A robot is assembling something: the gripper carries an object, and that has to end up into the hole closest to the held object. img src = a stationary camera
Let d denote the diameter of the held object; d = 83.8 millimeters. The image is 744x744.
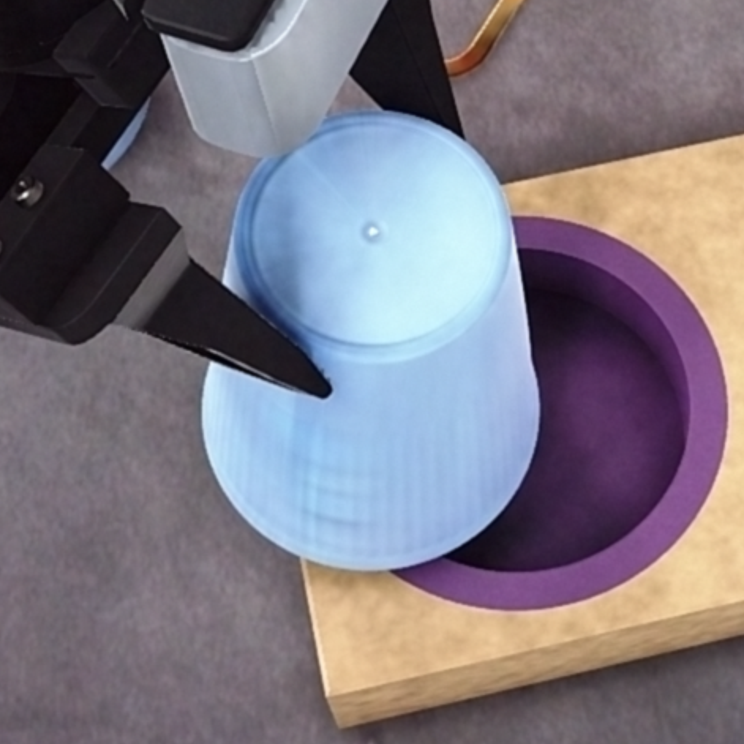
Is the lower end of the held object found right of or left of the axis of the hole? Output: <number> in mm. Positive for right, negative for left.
-36.2
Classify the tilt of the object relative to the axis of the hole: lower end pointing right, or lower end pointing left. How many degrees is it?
4° left
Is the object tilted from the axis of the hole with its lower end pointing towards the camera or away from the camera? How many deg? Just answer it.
3° away
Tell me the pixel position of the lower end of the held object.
[371, 407]
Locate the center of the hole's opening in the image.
[517, 403]
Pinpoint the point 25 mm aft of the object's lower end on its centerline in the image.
[371, 372]
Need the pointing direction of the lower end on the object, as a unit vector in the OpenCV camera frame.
[-0.07, 0.42, 0.90]
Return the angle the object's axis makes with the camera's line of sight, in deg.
19
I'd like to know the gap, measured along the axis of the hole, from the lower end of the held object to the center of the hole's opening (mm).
4.0
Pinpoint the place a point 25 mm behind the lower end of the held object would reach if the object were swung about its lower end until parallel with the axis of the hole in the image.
[363, 369]
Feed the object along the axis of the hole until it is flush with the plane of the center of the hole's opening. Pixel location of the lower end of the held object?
[373, 413]
